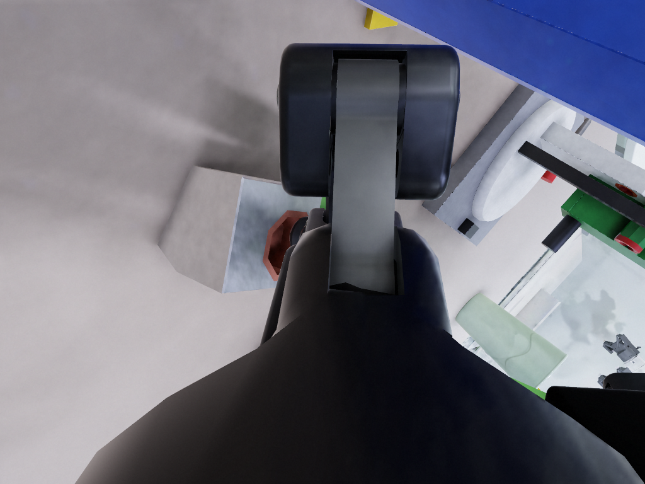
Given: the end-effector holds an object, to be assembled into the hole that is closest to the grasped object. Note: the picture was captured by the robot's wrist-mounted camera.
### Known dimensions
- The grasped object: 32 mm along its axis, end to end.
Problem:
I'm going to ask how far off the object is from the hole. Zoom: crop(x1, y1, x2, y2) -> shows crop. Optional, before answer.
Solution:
crop(220, 170, 360, 310)
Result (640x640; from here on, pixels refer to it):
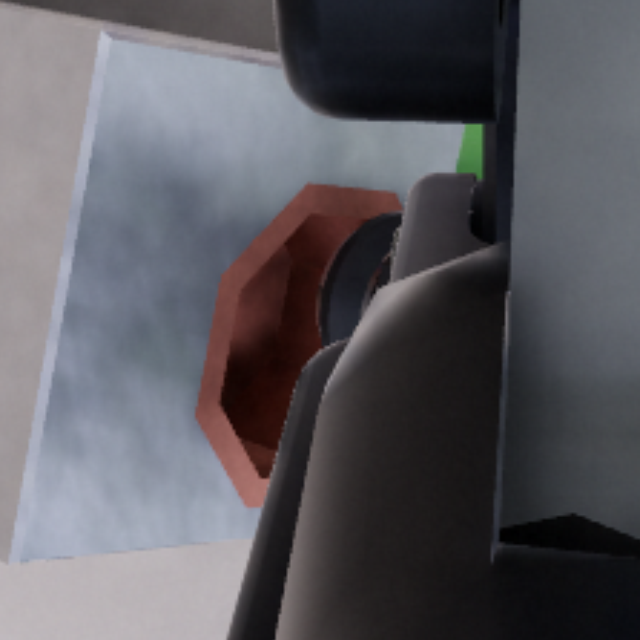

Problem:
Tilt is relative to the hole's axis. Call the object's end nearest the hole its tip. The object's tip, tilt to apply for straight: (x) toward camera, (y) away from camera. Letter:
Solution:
x

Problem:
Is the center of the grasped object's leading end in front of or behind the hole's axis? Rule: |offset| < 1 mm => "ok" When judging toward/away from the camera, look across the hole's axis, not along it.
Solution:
behind

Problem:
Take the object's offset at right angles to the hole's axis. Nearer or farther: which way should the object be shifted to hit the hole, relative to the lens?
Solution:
Nearer

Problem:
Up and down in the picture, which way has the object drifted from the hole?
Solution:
Up
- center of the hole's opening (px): [322, 347]
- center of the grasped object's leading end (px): [367, 294]
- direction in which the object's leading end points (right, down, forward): [-0.73, -0.23, 0.64]
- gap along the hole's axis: 1 mm
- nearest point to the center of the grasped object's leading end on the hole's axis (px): [326, 349]
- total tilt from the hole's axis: 4 degrees
